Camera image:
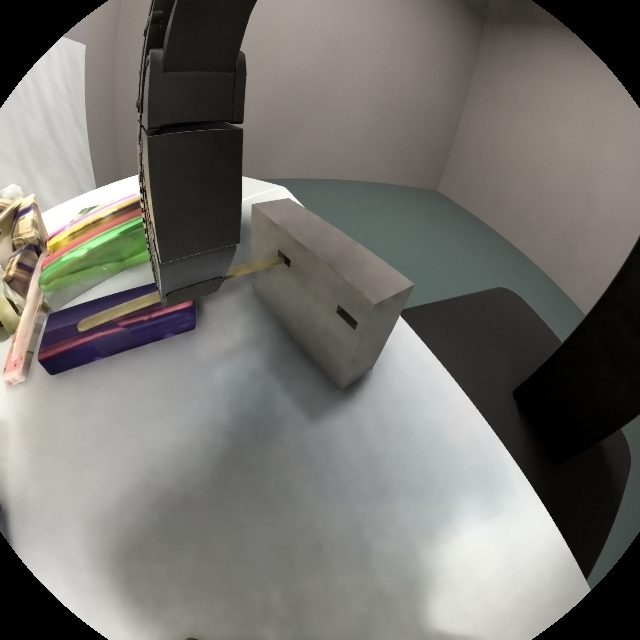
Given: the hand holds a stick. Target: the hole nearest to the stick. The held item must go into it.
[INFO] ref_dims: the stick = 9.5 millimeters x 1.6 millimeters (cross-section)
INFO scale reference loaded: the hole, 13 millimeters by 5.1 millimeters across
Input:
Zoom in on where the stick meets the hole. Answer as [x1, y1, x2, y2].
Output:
[200, 220, 300, 320]
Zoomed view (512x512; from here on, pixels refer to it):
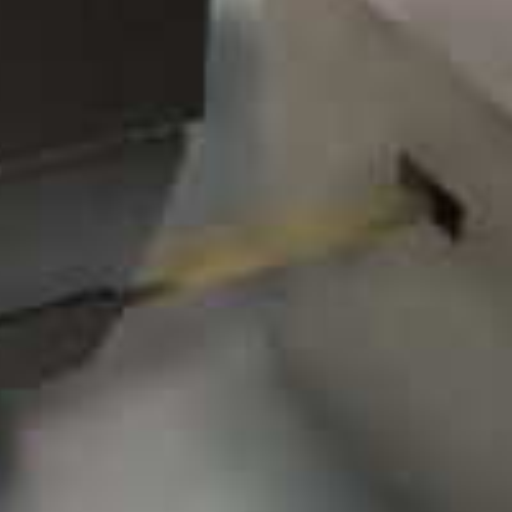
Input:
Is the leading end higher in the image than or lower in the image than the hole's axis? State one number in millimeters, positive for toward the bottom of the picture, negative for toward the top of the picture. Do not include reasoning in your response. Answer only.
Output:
0
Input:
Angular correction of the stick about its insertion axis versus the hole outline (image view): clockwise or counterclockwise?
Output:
clockwise
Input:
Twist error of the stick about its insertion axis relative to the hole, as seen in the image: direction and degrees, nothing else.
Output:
counterclockwise 16°
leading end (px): [422, 198]
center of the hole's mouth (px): [429, 196]
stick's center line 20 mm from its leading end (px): [253, 243]
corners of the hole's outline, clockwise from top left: [399, 148], [464, 206], [460, 246], [397, 187]
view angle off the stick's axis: 61°
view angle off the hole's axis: 62°
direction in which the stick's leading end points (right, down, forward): [0.78, -0.33, 0.54]
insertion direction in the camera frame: [0.78, -0.36, 0.51]
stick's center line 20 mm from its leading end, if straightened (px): [253, 250]
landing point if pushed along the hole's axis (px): [430, 196]
